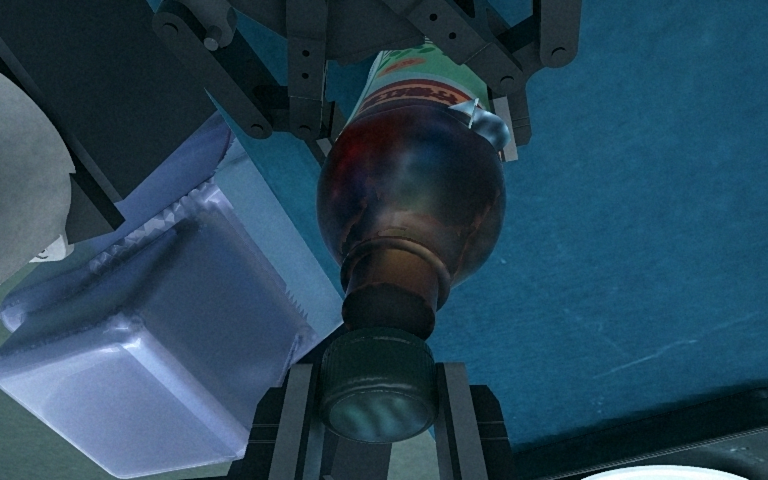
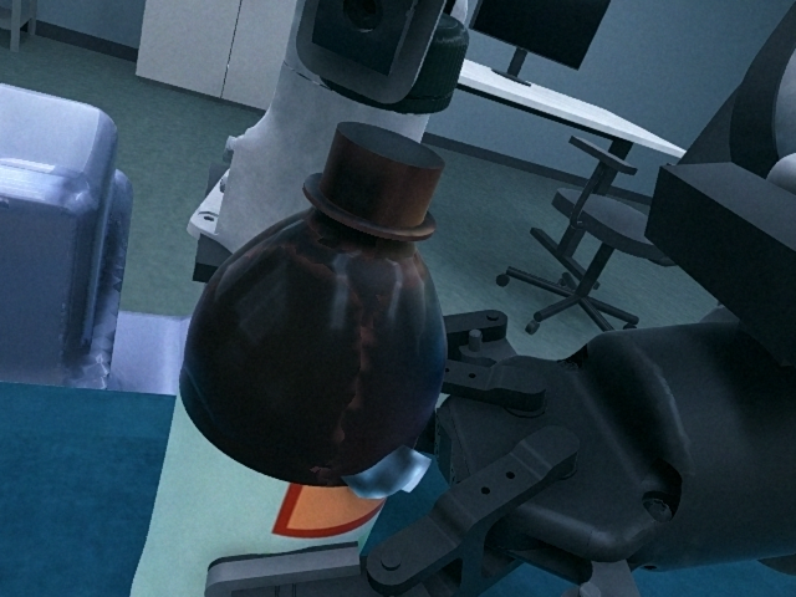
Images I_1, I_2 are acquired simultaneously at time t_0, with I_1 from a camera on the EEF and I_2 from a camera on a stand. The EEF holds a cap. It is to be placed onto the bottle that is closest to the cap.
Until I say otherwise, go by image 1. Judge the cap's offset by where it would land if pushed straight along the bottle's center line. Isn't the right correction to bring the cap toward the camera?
Yes
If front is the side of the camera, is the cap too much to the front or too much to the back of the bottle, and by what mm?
Too much to the back, 5.6 mm.
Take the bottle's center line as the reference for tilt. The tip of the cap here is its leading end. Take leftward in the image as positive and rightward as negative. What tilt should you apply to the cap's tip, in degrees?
-10°
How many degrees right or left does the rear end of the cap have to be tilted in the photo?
10° left.
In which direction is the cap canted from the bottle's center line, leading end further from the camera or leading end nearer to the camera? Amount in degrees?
4 degrees nearer
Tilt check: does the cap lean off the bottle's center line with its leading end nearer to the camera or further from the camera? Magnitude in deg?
4 degrees nearer
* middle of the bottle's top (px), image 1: [387, 318]
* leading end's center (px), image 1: [378, 361]
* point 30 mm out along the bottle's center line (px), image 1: [369, 413]
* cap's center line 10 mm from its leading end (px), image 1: [378, 396]
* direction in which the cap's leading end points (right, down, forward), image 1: [-0.01, -0.67, 0.74]
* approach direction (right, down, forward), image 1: [0.14, -0.58, 0.80]
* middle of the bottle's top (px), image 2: [392, 144]
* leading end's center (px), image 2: [385, 87]
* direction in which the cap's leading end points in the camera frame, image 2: [-0.22, 0.79, 0.58]
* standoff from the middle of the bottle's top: 10.4 mm
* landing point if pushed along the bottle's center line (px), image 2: [369, 134]
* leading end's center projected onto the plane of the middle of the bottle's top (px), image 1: [384, 332]
